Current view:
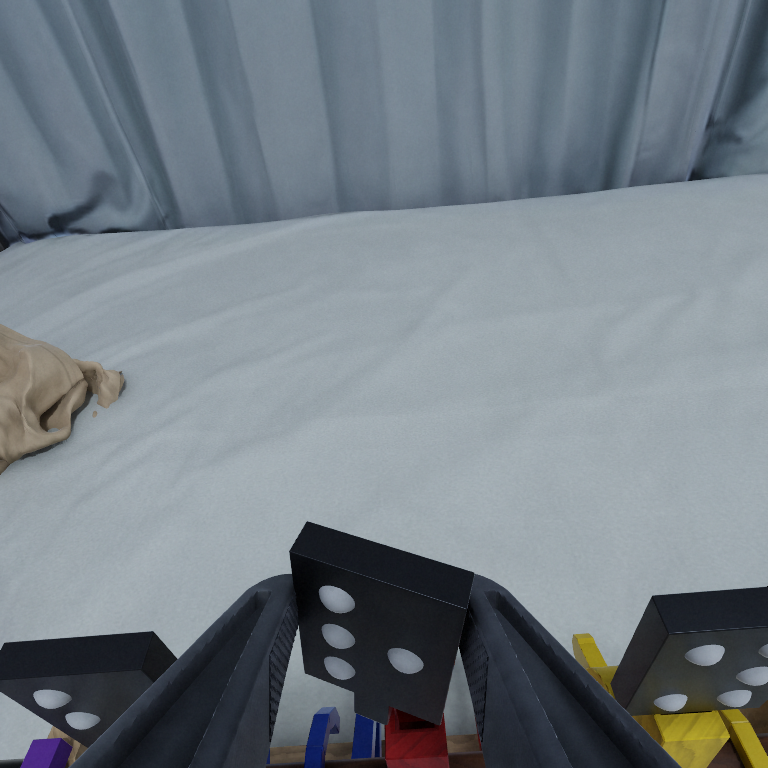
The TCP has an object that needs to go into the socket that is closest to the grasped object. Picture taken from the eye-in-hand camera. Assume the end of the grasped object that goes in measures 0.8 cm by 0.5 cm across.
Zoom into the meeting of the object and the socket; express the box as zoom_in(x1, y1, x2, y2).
zoom_in(290, 588, 470, 768)
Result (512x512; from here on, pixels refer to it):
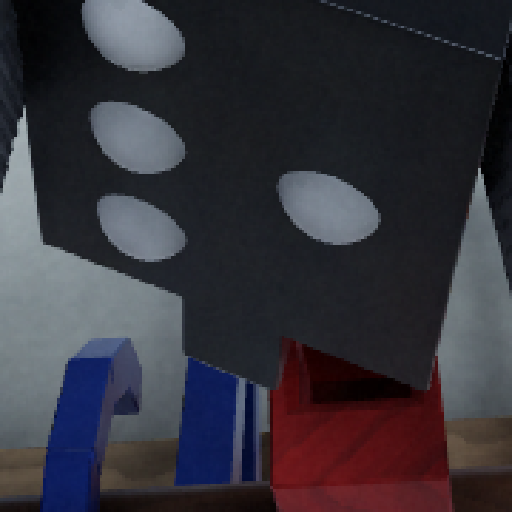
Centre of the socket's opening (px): (352, 353)
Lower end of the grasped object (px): (238, 355)
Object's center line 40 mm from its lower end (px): (250, 85)
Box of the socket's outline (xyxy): [290, 303, 417, 406]
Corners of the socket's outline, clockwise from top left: (290, 311), (408, 303), (417, 398), (292, 406)
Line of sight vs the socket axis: 21°
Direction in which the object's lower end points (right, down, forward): [-0.03, 0.81, 0.58]
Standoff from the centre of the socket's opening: 4.2 mm
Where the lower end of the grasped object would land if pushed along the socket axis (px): (245, 376)
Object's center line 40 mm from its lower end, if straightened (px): (162, 97)
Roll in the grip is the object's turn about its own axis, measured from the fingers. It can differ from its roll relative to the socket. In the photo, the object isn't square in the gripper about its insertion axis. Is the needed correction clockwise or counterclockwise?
Counterclockwise
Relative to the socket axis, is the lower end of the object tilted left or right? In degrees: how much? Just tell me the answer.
Left, 8°
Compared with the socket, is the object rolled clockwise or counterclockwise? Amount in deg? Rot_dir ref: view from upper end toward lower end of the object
Clockwise, 20°
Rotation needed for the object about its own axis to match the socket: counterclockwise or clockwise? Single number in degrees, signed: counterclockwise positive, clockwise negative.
20
